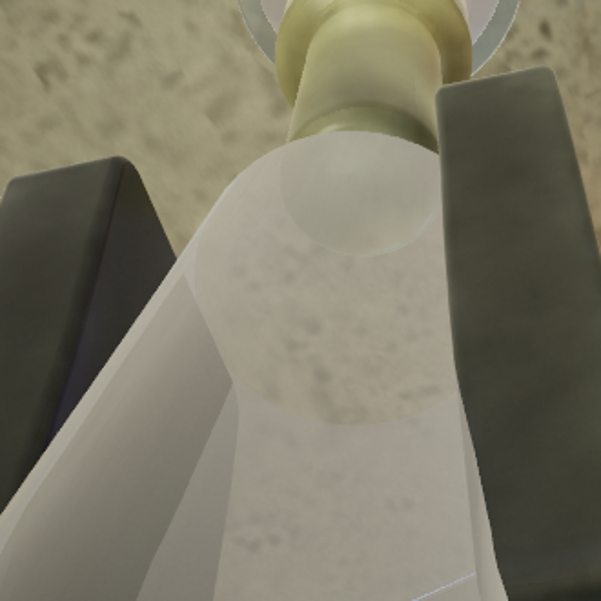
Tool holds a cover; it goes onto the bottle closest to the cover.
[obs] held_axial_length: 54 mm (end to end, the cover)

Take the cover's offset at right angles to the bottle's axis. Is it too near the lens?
No
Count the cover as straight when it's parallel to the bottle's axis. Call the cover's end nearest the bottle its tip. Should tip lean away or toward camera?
toward
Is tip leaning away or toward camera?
away
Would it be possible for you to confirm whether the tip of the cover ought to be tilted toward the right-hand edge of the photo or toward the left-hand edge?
It ought to be tilted toward the left-hand edge.
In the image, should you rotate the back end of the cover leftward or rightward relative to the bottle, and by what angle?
Rightward, 4°
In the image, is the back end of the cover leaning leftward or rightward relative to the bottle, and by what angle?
Leftward, 4°
